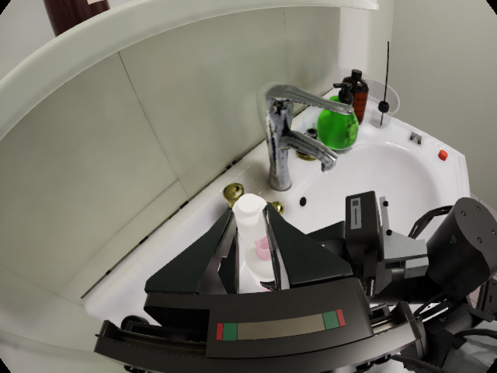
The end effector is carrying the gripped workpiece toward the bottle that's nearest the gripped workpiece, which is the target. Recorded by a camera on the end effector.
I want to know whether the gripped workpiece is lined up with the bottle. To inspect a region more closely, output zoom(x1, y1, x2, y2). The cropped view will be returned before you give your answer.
zoom(210, 180, 310, 280)
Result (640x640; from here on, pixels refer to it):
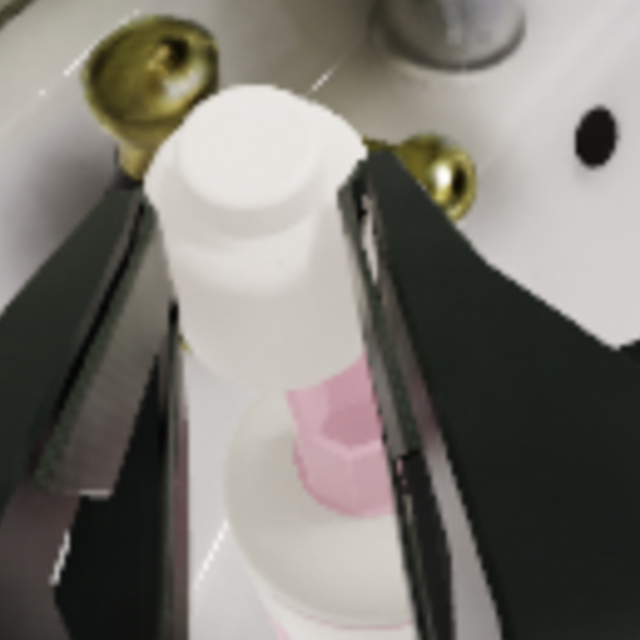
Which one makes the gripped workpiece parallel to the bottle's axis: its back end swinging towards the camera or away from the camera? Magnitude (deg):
1 degree away
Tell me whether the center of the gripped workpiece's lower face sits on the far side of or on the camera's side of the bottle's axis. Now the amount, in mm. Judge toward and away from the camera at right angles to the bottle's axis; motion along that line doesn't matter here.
1.8 mm to the far side
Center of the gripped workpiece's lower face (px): (281, 294)
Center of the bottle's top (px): (355, 392)
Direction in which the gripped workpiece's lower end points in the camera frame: [0.13, 0.63, 0.77]
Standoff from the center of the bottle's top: 25.3 mm
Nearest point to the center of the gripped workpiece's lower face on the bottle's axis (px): (339, 296)
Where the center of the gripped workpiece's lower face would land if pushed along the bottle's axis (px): (304, 390)
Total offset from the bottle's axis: 6.5 mm
